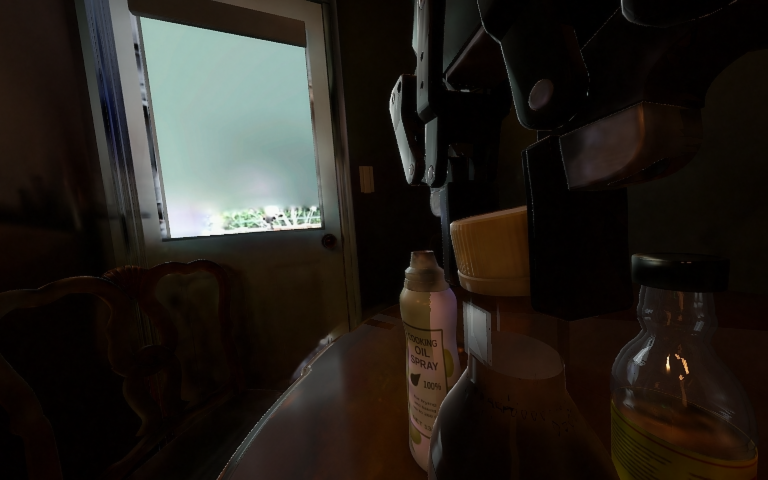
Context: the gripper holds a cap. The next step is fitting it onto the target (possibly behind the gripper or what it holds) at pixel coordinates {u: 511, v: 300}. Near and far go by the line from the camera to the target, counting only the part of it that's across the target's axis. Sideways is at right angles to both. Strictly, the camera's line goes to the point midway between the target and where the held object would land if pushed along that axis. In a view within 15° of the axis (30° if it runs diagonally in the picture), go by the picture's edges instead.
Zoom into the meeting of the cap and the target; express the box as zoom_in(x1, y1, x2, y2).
zoom_in(410, 150, 610, 350)
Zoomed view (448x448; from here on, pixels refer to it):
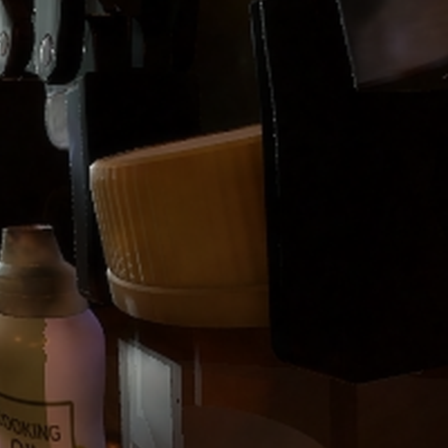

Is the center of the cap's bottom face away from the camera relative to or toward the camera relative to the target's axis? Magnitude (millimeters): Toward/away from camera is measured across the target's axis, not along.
away, 2.4 mm

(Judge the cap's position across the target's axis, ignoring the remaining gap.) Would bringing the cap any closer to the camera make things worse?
No

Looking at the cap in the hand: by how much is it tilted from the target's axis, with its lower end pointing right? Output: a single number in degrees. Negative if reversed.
8

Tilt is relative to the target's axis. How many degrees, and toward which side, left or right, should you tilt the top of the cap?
8 degrees, right

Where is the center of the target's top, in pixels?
[226, 336]

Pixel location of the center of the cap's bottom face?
[239, 281]

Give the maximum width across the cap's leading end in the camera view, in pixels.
288 px

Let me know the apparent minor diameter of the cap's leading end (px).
77 px

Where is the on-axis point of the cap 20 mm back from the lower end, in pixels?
[211, 138]

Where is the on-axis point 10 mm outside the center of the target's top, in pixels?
[224, 263]

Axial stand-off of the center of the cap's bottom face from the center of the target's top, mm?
7.0 mm

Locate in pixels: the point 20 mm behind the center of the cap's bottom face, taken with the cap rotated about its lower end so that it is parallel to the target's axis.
[234, 135]

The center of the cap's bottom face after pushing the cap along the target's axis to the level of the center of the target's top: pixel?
[240, 331]

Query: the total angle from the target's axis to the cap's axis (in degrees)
9 degrees
